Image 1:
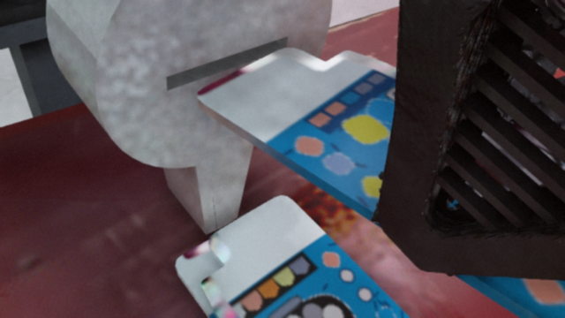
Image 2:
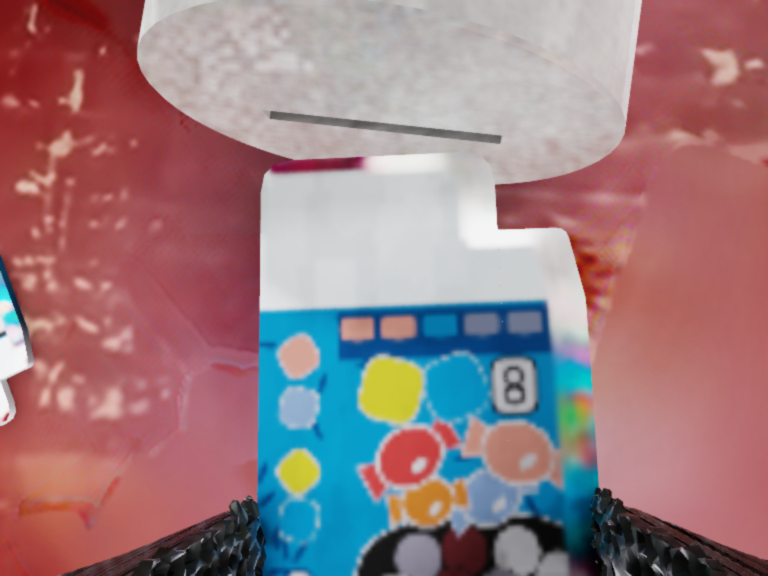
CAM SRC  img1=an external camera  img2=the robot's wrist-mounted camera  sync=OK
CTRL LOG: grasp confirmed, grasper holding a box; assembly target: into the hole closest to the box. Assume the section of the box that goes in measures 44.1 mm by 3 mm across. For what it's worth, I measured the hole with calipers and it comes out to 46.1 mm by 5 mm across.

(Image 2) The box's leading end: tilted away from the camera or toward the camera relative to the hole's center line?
Away
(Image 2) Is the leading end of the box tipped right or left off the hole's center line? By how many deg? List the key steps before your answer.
Leading end at (375, 158)
50 mm back along its center line: (381, 425)
If it were straight, that would be at (336, 419)
The difference has a component of 44.2 px right
At about 5.43 px/mm, that's 44.2 / 5.43 = 8.1 mm
Its tail end leans asin(8.1 / 50) = 9° that way, so its leading end points left
Answer: Left, 9°
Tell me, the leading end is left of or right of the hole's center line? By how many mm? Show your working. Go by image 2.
Leading end at (375, 158), hole at (380, 126)
Gap along the axis ≈ 6.3 mm
Pushed straight in, it lands at (379, 126)
Its miss has a component of 1.0 px left
Scale that way ≈ 5.22 px/mm
Offset = 1.0 / 5.22 = 0.2 mm
Answer: Left, 0.2 mm
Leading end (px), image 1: (243, 71)
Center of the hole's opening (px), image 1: (231, 61)
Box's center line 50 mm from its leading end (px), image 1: (380, 147)
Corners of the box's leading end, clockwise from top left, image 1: (193, 92), (284, 46), (284, 54), (194, 101)
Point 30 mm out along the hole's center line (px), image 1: (292, 115)
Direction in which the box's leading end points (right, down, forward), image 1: [-0.76, -0.48, 0.43]
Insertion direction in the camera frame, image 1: [-0.63, -0.61, 0.48]
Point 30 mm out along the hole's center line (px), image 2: (358, 281)
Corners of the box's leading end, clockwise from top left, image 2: (270, 161), (481, 149), (480, 155), (274, 166)
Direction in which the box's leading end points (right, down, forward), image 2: [-0.02, -0.99, 0.13]
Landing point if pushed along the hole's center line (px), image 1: (231, 61)
